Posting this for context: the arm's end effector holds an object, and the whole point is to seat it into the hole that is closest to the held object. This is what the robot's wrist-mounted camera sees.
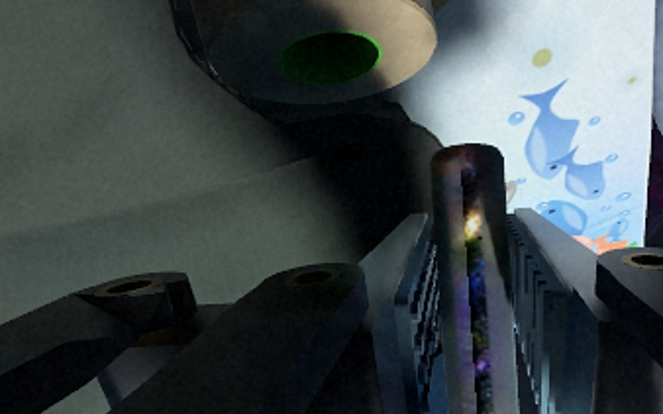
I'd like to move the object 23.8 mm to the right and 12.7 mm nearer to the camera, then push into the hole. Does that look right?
Not yet. That move goes the wrong way. Tilt the object's tail end 10° to the right and 3° further from the camera, pivoting on its leading end. Move the object 23.8 mm to the left and 12.7 mm nearer to the camera. Then push it straight in.

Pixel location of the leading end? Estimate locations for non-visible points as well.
(466, 154)

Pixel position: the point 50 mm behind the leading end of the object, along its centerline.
(476, 359)

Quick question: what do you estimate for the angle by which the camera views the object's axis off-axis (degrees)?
75°

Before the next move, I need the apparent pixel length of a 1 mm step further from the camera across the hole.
2.6

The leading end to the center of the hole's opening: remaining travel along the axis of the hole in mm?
20.4 mm

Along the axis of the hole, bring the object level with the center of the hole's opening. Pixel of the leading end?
(446, 65)
